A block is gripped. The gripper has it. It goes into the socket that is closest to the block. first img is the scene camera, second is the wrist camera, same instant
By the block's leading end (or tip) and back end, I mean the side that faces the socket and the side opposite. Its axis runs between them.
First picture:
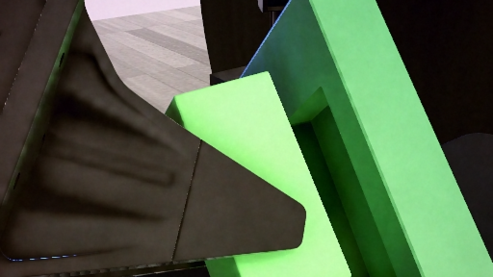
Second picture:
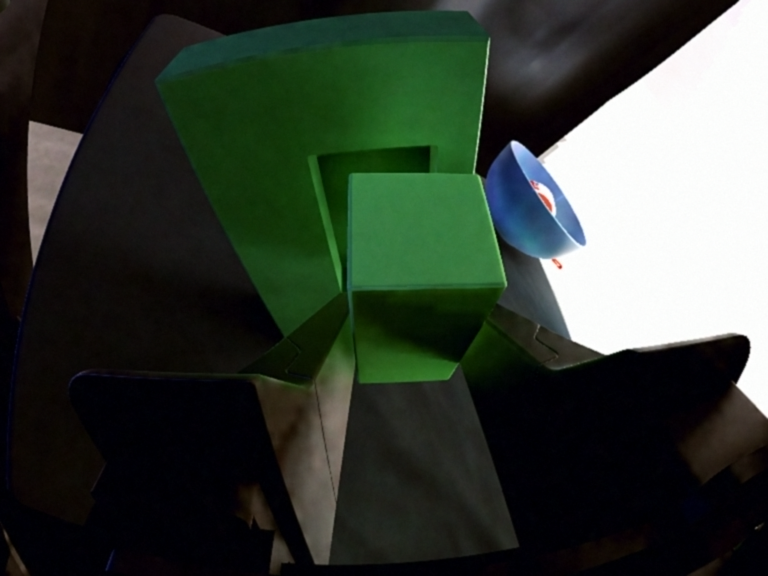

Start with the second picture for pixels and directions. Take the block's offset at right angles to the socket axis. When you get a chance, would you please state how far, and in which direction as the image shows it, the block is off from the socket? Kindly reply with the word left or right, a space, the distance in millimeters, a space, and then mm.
right 6.9 mm
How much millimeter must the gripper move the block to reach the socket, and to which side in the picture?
6.9 mm to the left
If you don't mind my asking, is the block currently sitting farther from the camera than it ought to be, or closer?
closer
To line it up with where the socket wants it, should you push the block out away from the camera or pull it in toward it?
Push out
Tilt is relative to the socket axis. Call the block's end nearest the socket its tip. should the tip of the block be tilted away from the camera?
yes
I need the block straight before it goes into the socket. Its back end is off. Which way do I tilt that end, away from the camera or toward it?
Toward the camera.
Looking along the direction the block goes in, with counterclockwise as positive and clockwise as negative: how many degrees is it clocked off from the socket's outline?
-5°
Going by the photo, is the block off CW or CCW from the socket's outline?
It's off 5° CW.
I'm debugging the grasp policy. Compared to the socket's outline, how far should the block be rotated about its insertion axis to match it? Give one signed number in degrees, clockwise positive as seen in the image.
-5°
